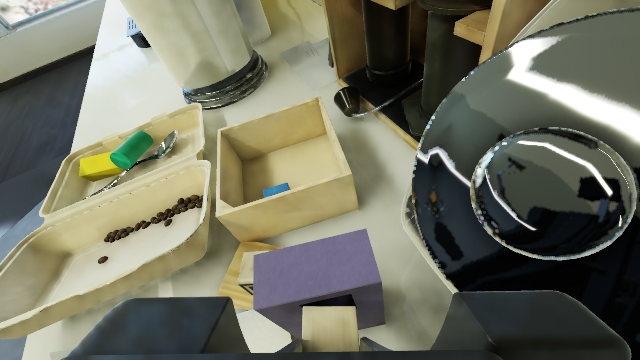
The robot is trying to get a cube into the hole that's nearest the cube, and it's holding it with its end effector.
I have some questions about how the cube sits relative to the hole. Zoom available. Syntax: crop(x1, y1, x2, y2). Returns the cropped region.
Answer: crop(270, 230, 400, 360)
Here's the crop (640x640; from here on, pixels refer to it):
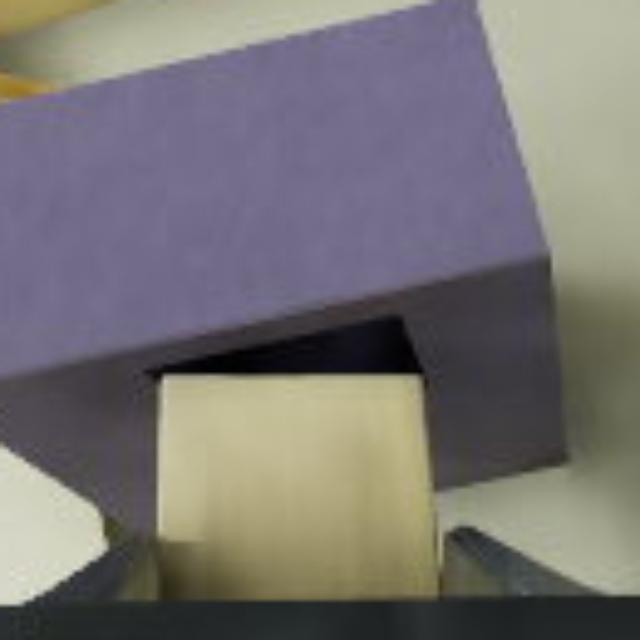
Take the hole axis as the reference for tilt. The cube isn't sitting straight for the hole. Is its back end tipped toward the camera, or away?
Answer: Toward
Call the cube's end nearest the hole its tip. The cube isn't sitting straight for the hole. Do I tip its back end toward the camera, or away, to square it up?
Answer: Away
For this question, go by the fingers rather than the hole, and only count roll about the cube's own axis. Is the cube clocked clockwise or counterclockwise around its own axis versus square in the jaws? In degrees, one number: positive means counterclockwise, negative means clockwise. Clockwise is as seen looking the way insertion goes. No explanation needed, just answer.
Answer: -1
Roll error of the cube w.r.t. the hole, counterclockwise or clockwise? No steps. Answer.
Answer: Clockwise
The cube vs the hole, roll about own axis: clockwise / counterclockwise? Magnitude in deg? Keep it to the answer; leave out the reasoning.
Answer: Clockwise, 12 deg
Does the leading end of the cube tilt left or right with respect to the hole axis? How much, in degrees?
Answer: Right, 8 deg
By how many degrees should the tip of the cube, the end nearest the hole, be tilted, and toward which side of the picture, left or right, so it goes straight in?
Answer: 8° to the left
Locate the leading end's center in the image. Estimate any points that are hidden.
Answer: (289, 420)
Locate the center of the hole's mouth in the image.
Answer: (295, 378)
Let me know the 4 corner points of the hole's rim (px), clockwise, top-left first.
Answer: (143, 370), (400, 313), (428, 385), (206, 434)
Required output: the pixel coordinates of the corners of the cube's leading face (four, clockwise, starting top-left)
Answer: (161, 373), (423, 372), (400, 461), (172, 462)
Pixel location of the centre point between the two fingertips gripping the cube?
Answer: (290, 566)
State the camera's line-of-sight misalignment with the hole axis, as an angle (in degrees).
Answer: 75 deg
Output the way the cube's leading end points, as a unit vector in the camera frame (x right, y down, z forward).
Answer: [0.00, -0.72, 0.69]
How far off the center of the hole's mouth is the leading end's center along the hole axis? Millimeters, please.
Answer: 5.0 mm
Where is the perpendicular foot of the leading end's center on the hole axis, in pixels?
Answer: (302, 422)
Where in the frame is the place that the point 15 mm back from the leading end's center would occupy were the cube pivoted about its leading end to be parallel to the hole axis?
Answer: (312, 563)
